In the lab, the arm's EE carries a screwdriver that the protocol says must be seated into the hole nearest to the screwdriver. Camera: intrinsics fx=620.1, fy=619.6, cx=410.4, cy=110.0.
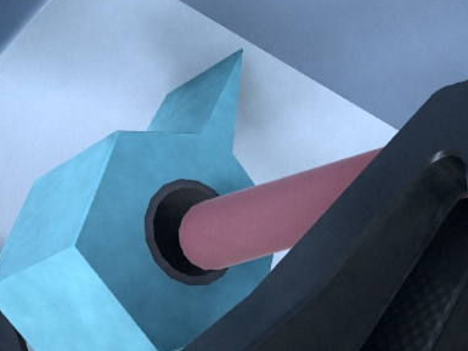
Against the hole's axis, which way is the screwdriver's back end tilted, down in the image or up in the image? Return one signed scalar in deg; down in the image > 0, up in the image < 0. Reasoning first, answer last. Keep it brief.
Leading end at [200, 238]
20 mm back along its center line: [284, 212]
If it were straight, that would be at [281, 204]
The difference has a component of 8.4 px down in the image
At about 6.37 px/mm, that's 8.4 / 6.37 = 1.3 mm
Its back end leans asin(1.3 / 20) = 4° that way, so its leading end points up in the image
Answer: 4

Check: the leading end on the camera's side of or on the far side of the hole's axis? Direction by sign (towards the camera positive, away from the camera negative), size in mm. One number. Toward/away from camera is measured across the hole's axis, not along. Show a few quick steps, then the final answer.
Leading end at [200, 238], hole at [193, 230]
Gap along the axis ≈ 1.4 mm
Pushed straight in, it lands at [195, 240]
Its miss has a component of 2.1 px towards the camera
Scale that way ≈ 4.75 px/mm
Offset = 2.1 / 4.75 = 0.4 mm
Answer: 0.4

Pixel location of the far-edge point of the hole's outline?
[226, 217]

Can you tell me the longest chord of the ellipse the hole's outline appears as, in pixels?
91 px

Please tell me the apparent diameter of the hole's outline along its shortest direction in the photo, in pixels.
74 px

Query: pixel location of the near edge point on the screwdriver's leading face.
[175, 249]

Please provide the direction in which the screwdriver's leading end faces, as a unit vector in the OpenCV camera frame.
[-0.82, 0.30, 0.48]

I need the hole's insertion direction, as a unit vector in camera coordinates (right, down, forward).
[-0.80, 0.37, 0.47]
